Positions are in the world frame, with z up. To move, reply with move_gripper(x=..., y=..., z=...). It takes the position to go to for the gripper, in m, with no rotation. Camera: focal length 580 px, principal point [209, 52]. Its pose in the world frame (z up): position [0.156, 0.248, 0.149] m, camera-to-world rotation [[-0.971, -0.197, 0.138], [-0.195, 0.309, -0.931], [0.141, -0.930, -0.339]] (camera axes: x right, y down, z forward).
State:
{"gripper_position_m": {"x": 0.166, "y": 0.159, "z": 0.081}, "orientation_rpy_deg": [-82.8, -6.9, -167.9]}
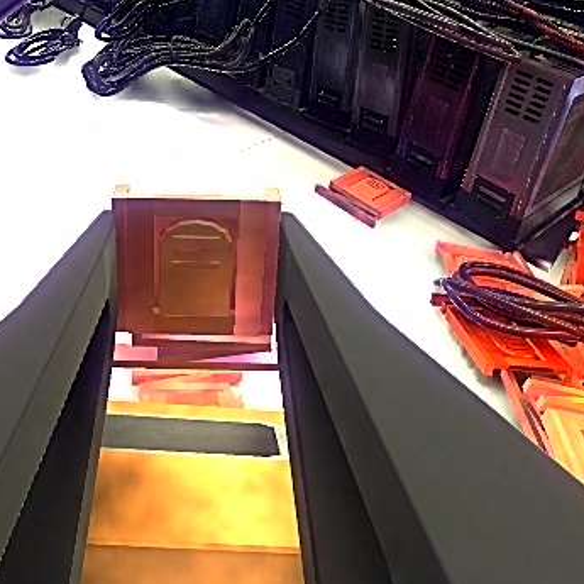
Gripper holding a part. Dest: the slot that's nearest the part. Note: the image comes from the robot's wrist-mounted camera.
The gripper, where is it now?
{"x": 0.166, "y": 0.159, "z": 0.081}

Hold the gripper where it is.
move_gripper(x=0.166, y=0.159, z=0.081)
